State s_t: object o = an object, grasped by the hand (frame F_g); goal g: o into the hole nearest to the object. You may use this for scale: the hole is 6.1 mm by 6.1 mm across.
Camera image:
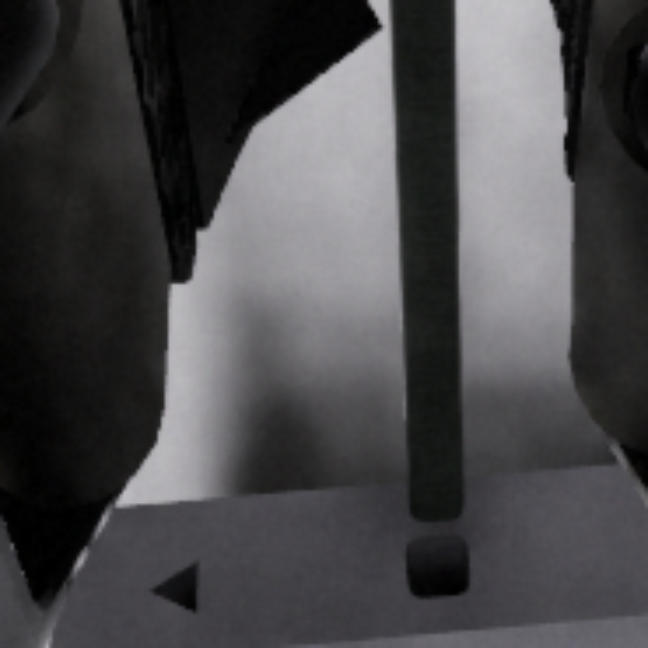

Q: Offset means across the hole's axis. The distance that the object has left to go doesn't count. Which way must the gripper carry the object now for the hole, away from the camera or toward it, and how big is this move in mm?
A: Toward the camera, 6.4 mm.

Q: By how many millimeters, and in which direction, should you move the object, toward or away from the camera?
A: 6.4 mm toward the camera

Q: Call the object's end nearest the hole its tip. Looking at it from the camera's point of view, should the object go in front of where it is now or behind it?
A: front

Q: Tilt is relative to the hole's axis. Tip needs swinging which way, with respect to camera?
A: Toward the camera.

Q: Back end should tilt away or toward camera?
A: away
